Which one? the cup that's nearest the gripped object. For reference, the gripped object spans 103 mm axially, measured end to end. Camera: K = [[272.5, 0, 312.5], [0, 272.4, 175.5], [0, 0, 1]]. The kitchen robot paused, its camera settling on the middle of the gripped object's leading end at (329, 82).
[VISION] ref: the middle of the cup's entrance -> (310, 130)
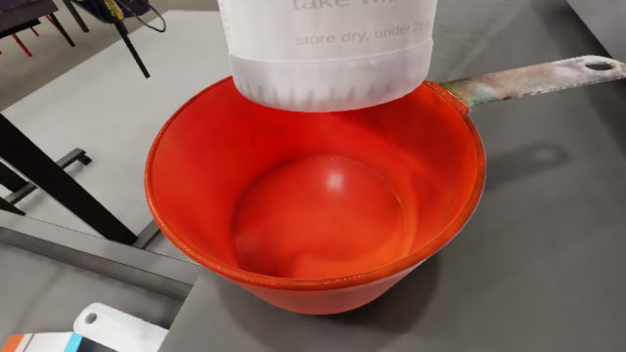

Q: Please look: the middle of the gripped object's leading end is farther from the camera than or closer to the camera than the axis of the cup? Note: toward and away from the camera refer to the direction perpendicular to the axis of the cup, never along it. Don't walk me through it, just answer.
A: farther

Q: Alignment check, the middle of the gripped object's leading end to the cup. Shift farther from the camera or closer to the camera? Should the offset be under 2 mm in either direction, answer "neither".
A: closer

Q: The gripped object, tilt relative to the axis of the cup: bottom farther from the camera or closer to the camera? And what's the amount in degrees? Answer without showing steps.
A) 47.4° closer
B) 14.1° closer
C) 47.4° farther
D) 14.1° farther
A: B

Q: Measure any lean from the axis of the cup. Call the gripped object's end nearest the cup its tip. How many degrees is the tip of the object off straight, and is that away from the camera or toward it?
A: 14.1°, toward the camera

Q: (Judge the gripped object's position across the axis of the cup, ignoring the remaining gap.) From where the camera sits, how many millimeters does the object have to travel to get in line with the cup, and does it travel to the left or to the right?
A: 6.3 mm, to the left

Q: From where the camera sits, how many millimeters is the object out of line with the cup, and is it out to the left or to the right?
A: 6.3 mm, to the right

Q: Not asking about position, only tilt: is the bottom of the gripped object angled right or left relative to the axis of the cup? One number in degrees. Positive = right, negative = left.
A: -0.4
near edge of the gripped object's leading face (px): (335, 115)
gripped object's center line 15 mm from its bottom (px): (326, 23)
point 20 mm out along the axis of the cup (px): (303, 65)
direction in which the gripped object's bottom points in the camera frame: [0.07, 0.82, 0.57]
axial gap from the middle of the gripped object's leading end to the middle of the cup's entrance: 9.7 mm
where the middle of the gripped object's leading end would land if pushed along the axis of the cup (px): (329, 109)
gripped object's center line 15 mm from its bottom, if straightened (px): (327, 27)
